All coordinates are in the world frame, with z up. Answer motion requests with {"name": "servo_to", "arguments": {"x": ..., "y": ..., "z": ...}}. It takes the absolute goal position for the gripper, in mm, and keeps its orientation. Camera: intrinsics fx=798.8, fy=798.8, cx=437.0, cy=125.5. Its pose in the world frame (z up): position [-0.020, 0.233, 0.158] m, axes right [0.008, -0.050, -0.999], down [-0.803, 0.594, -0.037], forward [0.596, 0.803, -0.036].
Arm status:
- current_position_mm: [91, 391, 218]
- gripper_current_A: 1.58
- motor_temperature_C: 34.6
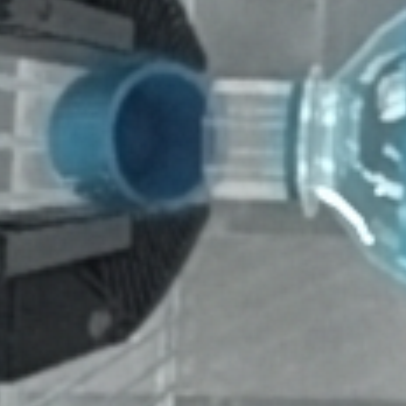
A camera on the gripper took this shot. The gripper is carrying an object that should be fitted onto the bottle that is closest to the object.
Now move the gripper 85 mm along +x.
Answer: {"name": "servo_to", "arguments": {"x": 176, "y": 391, "z": 218}}
